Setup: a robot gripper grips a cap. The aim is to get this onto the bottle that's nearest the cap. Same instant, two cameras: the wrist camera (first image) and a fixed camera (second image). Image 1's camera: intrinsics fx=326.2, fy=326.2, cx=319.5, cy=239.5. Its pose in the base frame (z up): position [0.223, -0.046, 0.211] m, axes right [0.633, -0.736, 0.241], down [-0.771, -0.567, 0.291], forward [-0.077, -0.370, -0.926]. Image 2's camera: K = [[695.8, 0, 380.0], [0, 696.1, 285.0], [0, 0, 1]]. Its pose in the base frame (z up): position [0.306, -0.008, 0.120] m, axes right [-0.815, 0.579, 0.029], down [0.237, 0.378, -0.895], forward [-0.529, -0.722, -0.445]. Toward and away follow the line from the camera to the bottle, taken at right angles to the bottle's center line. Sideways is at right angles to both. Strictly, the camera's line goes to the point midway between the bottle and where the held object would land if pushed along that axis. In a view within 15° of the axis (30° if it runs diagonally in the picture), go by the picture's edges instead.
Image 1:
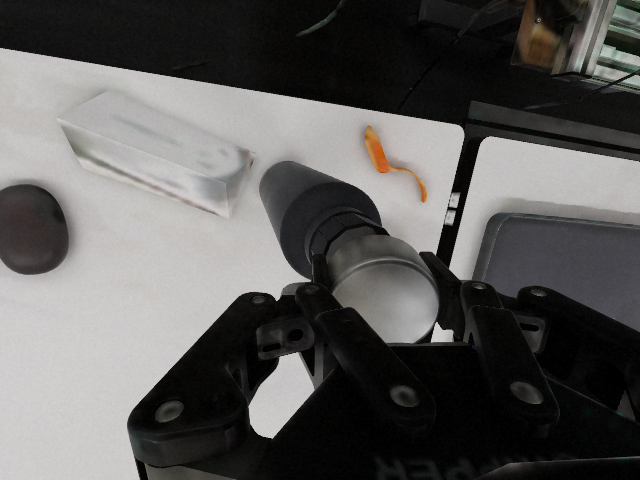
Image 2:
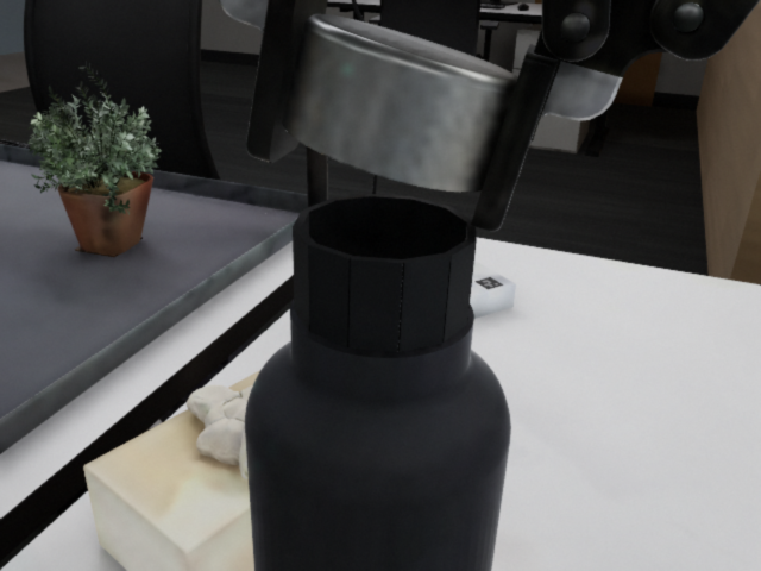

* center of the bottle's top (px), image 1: x=360, y=262
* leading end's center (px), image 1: x=374, y=281
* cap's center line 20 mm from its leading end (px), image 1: x=381, y=305
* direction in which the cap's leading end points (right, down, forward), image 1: [-0.01, -0.39, 0.92]
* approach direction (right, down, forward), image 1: [-0.24, -0.29, 0.93]
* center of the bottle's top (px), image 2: x=385, y=223
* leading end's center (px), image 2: x=387, y=150
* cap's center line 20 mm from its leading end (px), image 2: x=413, y=64
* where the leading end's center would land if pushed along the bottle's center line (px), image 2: x=385, y=218
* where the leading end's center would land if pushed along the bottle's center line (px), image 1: x=361, y=269
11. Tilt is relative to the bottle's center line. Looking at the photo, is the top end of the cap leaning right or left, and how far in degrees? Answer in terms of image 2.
Right, 14°
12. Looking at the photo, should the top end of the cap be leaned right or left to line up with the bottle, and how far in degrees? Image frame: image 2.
Left, 14°
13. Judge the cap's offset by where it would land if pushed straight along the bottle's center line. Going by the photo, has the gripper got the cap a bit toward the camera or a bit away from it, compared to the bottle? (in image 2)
A bit away from the camera, 3.8 mm.
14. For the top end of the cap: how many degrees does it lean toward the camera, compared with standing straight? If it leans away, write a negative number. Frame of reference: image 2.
-2°
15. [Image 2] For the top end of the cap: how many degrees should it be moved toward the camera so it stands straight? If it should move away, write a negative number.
+2°
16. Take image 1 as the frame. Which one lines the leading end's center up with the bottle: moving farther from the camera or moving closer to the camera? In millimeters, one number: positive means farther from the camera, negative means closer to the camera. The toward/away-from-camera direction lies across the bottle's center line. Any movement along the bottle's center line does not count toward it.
-3.4
